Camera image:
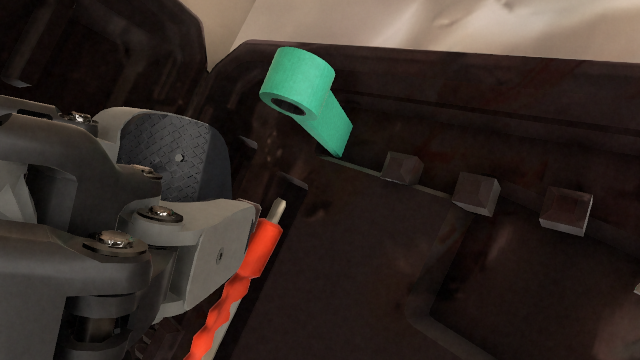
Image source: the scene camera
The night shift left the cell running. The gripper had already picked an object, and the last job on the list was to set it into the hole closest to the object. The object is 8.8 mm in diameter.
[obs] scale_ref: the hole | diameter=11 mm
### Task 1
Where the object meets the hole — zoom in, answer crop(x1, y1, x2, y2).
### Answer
crop(180, 90, 360, 270)
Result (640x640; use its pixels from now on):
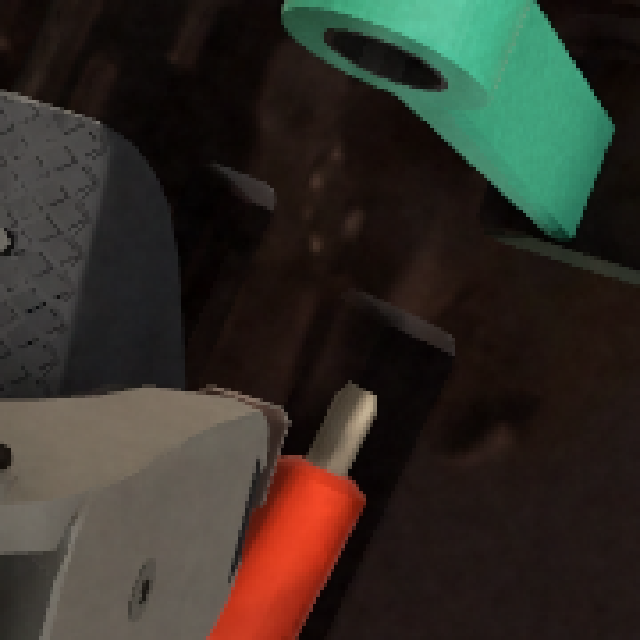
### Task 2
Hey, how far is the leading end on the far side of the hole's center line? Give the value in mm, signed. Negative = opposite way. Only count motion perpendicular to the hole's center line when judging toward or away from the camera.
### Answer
2.6
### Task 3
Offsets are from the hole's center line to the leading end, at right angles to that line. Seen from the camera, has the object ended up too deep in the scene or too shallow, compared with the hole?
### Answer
Too deep
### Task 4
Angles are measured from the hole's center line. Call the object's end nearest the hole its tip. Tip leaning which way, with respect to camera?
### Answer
Toward the camera.
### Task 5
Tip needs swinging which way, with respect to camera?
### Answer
Away from the camera.
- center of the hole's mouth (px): [385, 61]
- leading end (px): [245, 397]
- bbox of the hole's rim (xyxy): [329, 32, 440, 88]
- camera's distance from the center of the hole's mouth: 14.3 cm
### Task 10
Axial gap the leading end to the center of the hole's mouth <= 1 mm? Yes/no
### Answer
no
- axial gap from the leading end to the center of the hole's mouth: 33.6 mm
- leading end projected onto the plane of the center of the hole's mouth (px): [380, 66]
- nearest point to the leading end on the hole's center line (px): [248, 397]
